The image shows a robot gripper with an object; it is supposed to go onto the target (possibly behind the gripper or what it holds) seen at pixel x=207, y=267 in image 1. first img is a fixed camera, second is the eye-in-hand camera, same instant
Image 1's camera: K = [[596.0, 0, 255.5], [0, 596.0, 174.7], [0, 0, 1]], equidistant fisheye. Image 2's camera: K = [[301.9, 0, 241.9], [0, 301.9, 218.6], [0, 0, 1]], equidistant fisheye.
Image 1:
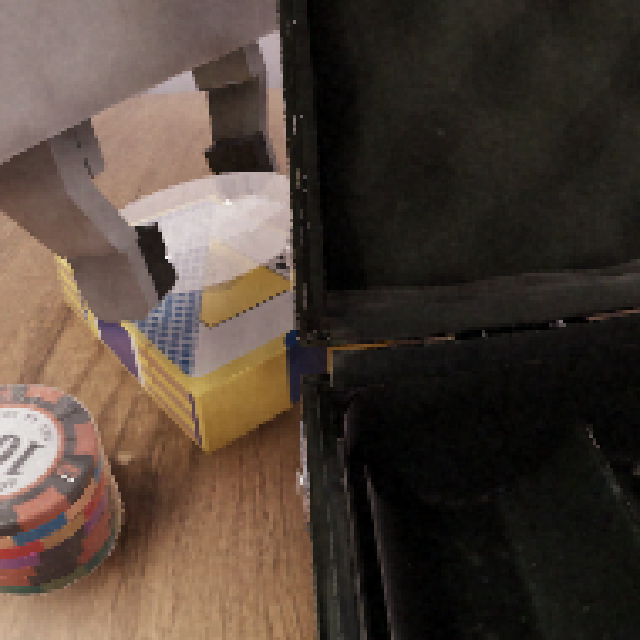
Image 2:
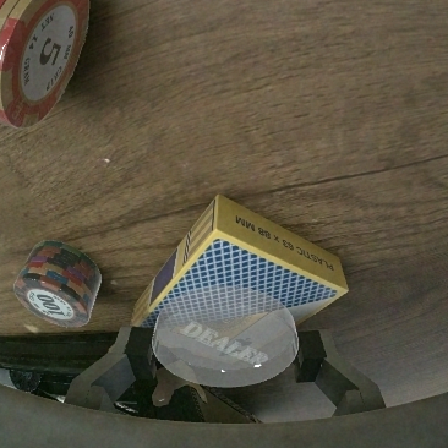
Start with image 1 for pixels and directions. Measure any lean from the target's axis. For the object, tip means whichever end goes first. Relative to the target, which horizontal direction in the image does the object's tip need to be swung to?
Left
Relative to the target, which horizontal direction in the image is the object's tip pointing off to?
Right
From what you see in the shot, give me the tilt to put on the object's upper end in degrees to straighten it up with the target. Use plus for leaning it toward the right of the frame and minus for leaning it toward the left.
9°
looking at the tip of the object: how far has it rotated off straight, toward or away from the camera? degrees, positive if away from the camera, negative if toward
-5°
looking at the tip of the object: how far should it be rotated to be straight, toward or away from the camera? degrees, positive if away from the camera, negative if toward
+5°
